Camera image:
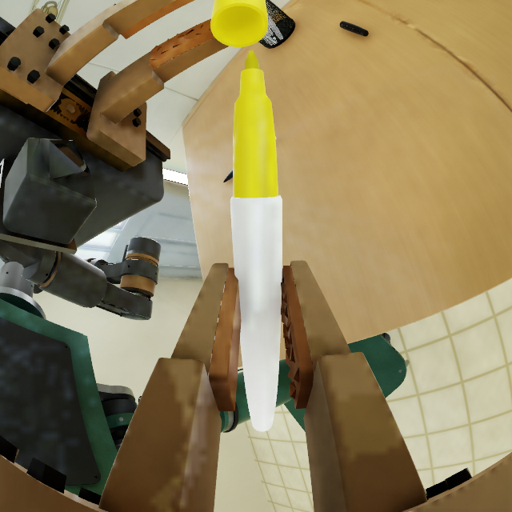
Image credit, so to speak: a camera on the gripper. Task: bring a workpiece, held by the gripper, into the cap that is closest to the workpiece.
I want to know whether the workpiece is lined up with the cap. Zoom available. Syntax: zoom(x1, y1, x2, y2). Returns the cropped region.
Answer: zoom(170, 0, 350, 180)
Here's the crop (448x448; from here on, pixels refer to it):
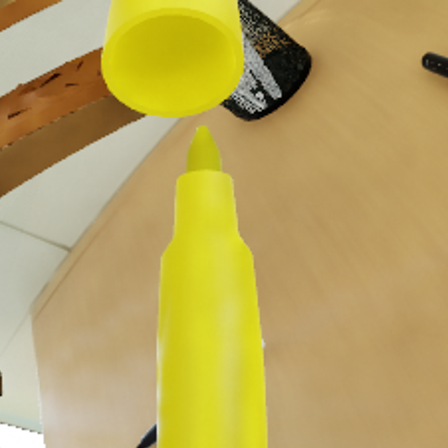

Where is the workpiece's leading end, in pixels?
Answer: (202, 128)

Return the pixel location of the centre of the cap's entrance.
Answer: (172, 64)

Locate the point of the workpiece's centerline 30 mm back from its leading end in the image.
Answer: (212, 423)

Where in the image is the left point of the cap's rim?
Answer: (109, 69)

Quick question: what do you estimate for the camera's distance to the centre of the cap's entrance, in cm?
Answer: 6.6 cm

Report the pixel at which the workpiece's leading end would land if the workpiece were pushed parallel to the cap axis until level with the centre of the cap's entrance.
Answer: (201, 110)

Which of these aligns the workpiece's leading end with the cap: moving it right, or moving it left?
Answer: Left

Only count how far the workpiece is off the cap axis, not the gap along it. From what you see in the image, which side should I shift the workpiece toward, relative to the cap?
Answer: The left

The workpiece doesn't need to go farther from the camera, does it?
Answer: No, it doesn't.

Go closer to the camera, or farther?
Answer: Closer.

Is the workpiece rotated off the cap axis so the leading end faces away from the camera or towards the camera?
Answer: Towards

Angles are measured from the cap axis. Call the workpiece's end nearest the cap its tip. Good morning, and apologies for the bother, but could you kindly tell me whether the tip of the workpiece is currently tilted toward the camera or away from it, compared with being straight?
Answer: Toward

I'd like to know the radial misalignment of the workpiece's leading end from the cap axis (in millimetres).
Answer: 6 mm
